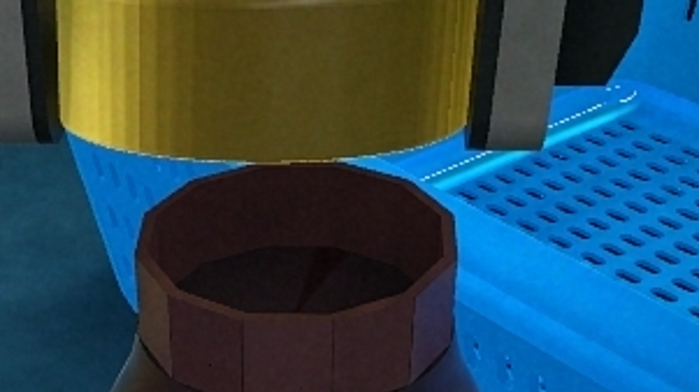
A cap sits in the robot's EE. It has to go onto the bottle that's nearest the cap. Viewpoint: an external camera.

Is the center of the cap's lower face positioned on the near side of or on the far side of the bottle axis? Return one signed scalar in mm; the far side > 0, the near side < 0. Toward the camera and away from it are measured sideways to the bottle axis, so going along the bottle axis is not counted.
-1.7
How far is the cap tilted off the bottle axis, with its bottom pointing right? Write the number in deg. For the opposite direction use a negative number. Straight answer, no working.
-1.9
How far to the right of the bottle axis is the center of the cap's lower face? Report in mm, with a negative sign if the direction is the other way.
-3.5
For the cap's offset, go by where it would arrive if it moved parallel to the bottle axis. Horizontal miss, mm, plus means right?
-3.5 mm
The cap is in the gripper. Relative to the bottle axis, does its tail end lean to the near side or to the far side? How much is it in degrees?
13.9 deg to the far side
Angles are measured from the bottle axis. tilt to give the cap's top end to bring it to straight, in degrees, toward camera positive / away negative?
+13.9°
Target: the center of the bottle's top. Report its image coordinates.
(294,234)
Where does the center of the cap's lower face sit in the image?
(260,115)
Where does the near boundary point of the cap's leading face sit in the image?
(259,164)
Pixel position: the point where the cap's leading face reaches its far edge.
(260,77)
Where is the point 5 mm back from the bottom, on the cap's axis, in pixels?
(261,65)
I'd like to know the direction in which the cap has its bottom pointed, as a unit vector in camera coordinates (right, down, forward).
[0.03, 0.92, 0.40]
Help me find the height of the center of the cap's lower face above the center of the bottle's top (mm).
14.8
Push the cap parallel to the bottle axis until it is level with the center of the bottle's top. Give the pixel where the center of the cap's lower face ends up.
(261,243)
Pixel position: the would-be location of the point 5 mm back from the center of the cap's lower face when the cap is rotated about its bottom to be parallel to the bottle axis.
(259,68)
